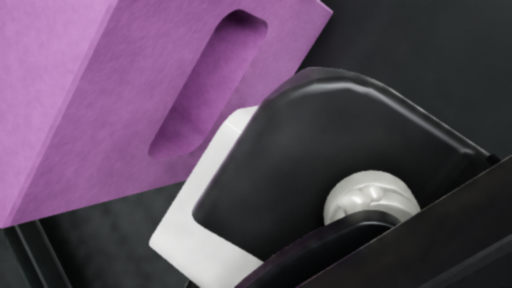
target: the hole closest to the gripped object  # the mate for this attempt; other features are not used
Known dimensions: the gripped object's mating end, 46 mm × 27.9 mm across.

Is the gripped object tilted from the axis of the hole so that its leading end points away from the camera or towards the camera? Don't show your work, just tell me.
Towards

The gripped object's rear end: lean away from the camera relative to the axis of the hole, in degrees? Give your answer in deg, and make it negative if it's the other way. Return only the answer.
+6

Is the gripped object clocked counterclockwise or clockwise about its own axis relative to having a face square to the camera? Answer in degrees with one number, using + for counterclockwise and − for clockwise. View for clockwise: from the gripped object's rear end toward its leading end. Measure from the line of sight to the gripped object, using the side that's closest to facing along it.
+24

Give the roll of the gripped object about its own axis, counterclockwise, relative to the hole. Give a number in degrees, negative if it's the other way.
0

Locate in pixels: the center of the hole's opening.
(210, 89)

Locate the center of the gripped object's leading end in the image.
(206, 174)

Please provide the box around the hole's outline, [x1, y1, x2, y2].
[149, 10, 267, 158]

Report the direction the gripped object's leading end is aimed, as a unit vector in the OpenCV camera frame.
[-0.79, -0.59, 0.19]

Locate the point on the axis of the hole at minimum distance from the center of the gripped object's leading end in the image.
(248, 118)

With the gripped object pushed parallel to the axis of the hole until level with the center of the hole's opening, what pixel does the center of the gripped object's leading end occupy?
(169, 143)
